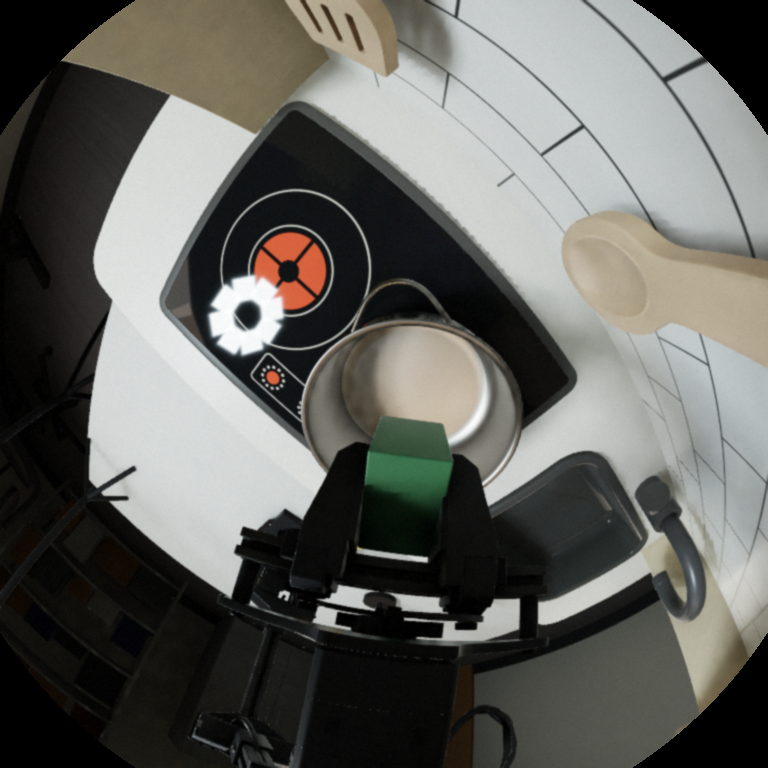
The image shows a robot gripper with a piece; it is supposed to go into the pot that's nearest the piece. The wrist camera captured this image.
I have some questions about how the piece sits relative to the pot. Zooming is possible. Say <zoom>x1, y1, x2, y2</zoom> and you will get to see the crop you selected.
<zoom>170, 170, 630, 630</zoom>
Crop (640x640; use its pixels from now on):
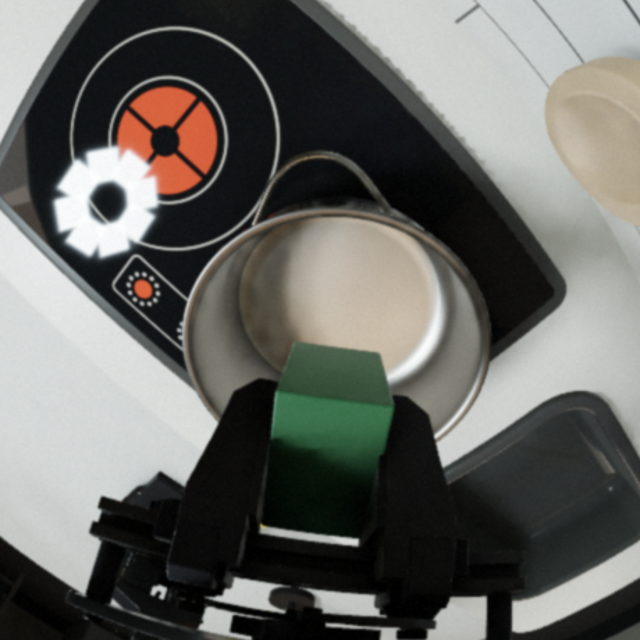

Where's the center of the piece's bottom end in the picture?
[328, 405]

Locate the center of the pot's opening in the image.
[334, 364]

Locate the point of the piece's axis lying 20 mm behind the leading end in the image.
[326, 437]

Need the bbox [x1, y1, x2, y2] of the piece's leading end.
[280, 340, 380, 463]

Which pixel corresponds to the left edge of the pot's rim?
[188, 350]

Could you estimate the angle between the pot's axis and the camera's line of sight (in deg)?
34

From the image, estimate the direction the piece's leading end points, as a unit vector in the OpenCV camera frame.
[0.10, -0.18, 0.98]

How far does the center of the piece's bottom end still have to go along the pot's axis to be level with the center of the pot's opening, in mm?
35.4 mm

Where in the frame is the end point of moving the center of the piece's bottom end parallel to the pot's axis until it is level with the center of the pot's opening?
[334, 345]

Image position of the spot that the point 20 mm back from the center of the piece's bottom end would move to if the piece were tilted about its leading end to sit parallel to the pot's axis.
[323, 451]

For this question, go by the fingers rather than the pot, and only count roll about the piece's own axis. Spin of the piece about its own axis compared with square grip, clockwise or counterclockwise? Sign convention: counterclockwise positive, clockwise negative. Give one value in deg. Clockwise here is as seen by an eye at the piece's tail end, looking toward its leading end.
0

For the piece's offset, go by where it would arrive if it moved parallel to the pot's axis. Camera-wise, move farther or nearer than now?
Farther

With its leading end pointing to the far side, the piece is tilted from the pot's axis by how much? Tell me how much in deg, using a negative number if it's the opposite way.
14

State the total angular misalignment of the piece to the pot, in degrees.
14
